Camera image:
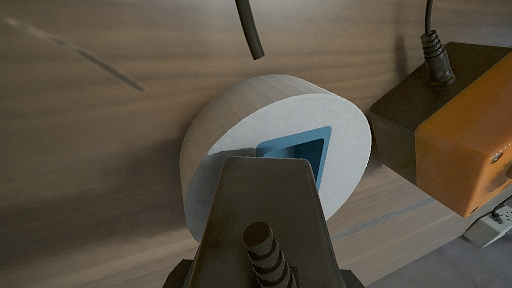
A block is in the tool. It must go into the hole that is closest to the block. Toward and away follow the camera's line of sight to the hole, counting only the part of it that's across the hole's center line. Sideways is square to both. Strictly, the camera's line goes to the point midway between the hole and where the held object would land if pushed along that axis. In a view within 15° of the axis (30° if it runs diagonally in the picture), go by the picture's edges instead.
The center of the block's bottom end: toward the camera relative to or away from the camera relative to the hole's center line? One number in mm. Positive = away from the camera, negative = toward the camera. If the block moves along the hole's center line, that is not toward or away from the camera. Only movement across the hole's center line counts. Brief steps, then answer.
Leading end at [264, 207], hole at [290, 192]
Gap along the axis ≈ 9.2 mm
Pushed straight in, it lands at [256, 192]
Its miss has a component of 18.9 px toward the camera
Scale that way ≈ 1.29 px/mm
Offset = 18.9 / 1.29 = 14.7 mm
=> -14.7
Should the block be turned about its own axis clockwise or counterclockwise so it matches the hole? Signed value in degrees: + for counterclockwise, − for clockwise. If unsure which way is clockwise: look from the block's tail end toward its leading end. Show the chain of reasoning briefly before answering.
Across its leading end, its midline runs from [230, 206] to [298, 209]
Matched to the hole, that would run from [230, 206] to [298, 208]
So it's rolled about 2° clockwise
=> 2
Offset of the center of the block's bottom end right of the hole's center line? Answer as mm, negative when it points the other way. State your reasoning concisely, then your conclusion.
Leading end at [264, 207], hole at [290, 192]
Gap along the axis ≈ 9.2 mm
Pushed straight in, it lands at [256, 192]
Its miss has a component of 29.1 px left
Scale that way ≈ 2.09 px/mm
Offset = 29.1 / 2.09 = 13.9 mm
=> -13.9
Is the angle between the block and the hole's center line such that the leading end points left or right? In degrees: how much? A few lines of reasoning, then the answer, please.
Leading end at [264, 207]
20 mm back along its center line: [263, 257]
If it were straight, that would be at [288, 252]
The difference has a component of 23.4 px left
At about 2.99 px/mm, that's 23.4 / 2.99 = 7.8 mm
Its tail end leans asin(7.8 / 20) = 23° that way, so its leading end points right
=> right, 23°
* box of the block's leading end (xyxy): [224, 153, 309, 244]
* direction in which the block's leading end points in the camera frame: [0.05, -0.57, 0.82]
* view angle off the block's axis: 53°
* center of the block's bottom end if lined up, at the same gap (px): [300, 206]
